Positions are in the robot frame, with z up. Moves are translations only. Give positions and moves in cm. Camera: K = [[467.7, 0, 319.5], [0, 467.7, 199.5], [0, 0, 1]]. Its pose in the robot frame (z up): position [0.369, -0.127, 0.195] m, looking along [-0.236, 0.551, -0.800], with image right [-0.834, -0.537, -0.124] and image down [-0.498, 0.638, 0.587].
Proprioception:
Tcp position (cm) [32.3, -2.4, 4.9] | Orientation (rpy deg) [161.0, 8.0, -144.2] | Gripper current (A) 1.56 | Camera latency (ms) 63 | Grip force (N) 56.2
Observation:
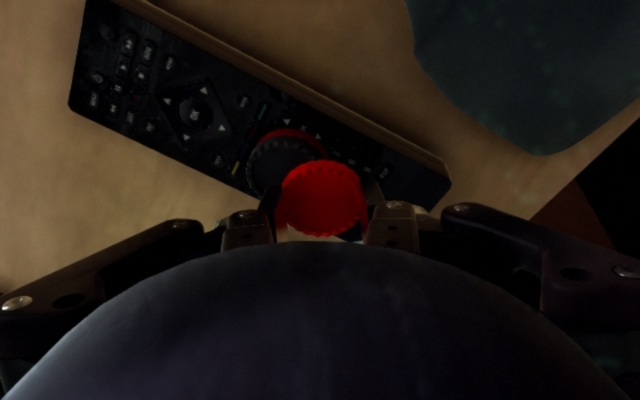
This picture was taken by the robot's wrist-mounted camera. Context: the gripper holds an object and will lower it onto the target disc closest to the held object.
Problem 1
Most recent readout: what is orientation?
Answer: [161.0, 8.0, -144.2]

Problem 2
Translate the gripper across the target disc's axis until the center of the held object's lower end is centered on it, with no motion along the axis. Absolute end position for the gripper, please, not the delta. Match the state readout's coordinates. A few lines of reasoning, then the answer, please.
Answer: Now at [32.3, -2.4, 4.9]
Move by [1.4, 0.7, 0.0]
x: 32.3 + 1.4 = 33.7
y: -2.4 + 0.7 = -1.7
z: 4.9 + 0.0 = 4.9
Answer: [33.7, -1.7, 4.9]
